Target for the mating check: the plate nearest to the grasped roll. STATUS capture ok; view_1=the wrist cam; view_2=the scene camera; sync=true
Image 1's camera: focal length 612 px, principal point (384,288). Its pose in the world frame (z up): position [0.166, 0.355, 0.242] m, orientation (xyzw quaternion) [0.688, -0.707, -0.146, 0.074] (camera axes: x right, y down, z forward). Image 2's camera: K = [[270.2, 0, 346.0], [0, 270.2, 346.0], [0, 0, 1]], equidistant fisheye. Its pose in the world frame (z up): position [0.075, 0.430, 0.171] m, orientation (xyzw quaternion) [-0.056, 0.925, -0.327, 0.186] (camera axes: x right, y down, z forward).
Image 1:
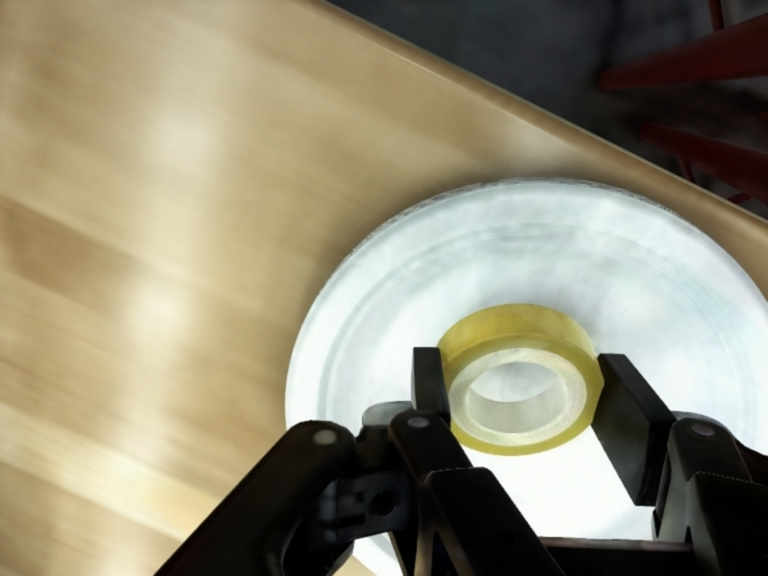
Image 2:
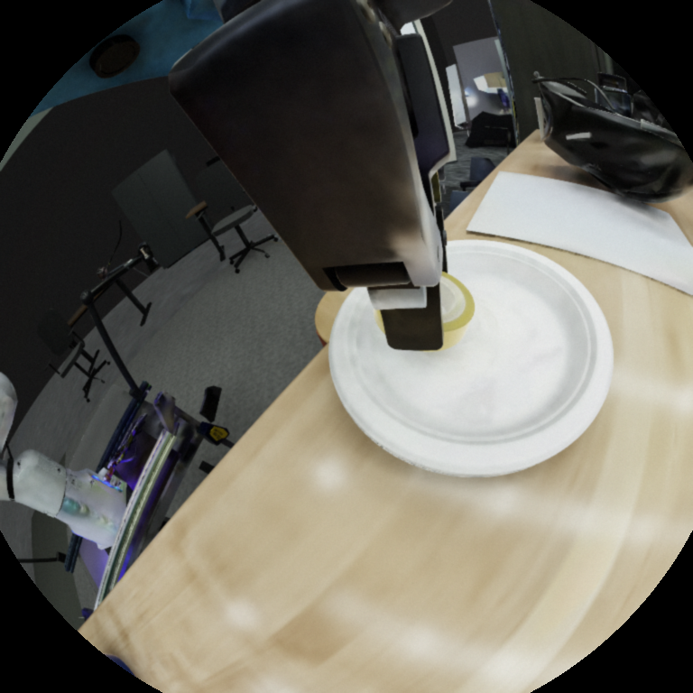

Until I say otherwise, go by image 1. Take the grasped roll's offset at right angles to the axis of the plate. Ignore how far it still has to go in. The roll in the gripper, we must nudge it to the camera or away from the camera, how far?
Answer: Away from the camera, 27.0 mm.
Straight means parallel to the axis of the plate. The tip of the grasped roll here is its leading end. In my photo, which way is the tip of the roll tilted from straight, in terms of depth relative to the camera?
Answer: Toward the camera
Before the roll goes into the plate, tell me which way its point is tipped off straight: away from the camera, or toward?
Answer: Toward
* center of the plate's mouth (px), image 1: (525,433)
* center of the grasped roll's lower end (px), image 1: (511,367)
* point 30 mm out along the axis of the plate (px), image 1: (539,494)
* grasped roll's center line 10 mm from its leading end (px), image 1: (515,392)
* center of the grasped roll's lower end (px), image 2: (421,314)
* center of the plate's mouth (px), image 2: (474,315)
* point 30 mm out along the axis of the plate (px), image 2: (474,266)
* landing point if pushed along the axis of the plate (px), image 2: (422,326)
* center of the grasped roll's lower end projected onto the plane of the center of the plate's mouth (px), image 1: (508,355)
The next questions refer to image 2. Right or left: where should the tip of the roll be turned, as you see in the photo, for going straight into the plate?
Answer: right
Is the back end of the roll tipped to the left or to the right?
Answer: right
